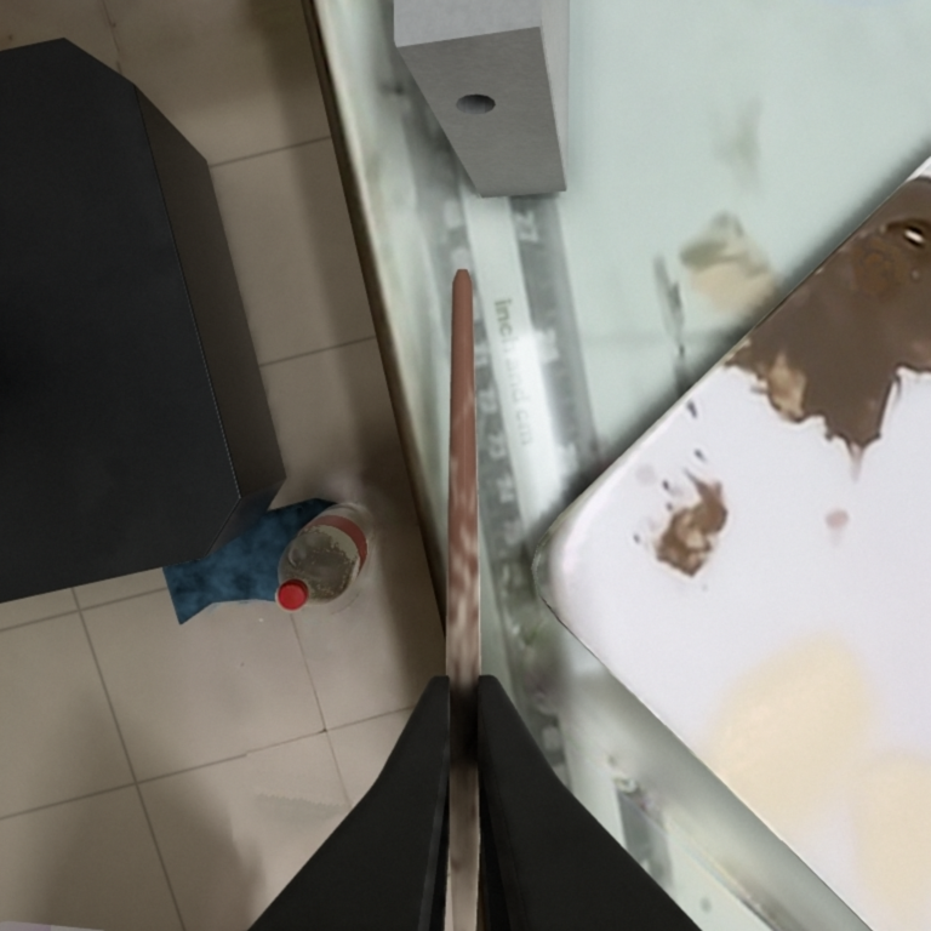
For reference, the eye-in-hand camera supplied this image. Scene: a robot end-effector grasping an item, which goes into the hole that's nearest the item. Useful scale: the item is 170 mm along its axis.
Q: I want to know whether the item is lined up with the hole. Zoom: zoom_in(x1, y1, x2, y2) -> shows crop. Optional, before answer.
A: zoom_in(250, 30, 750, 530)
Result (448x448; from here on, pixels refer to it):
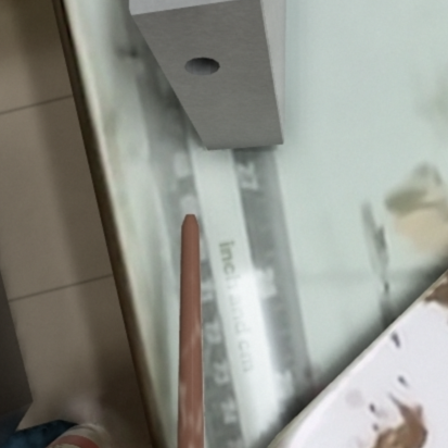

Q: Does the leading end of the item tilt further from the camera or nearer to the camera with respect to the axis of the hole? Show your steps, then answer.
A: If it were straight, the item would be seen about 77° from end-on
It's seen about 82° from end-on
Its back end leans 82 - 77 = 5° further from the camera, so its leading end points nearer to the camera
Answer: Nearer

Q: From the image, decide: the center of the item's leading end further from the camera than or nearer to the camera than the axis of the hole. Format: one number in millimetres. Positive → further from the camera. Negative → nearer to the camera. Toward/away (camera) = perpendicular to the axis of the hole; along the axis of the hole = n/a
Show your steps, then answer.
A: Leading end at (190,214), hole at (202,66)
Gap along the axis ≈ 23.4 mm
Pushed straight in, it lands at (189,71)
Its miss has a component of 5.1 px further from the camera
Scale that way ≈ 3.04 px/mm
Offset = 5.1 / 3.04 = 1.7 mm
Answer: 1.7

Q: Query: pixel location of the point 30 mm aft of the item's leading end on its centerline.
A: (190,386)

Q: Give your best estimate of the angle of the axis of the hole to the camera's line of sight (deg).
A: 64°

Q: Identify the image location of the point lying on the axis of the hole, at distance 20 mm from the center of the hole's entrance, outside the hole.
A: (202,191)

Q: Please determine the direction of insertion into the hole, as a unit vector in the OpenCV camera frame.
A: [0.00, -1.00, -0.09]

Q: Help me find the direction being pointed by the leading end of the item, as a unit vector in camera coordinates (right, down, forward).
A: [0.00, -0.98, -0.18]

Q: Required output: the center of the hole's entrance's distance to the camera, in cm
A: 10.3 cm

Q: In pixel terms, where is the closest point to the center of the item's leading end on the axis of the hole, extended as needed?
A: (202,212)

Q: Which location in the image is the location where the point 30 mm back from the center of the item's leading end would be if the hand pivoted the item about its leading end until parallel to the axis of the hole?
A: (190,388)
